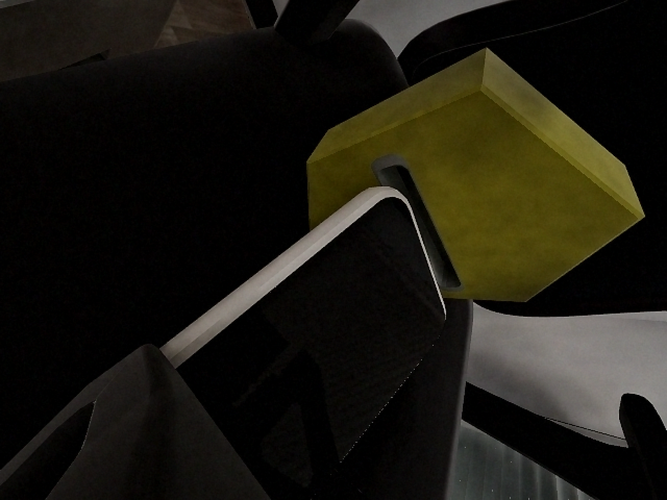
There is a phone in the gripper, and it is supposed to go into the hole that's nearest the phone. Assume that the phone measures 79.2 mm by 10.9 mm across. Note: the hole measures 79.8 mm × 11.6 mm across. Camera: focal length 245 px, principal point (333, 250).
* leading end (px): (422, 258)
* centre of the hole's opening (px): (426, 239)
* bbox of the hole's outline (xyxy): [381, 165, 460, 287]
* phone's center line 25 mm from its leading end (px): (383, 298)
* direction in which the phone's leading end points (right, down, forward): [0.72, -0.61, 0.33]
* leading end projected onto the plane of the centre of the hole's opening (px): (426, 239)

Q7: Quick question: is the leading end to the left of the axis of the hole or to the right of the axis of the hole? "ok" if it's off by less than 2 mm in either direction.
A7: ok
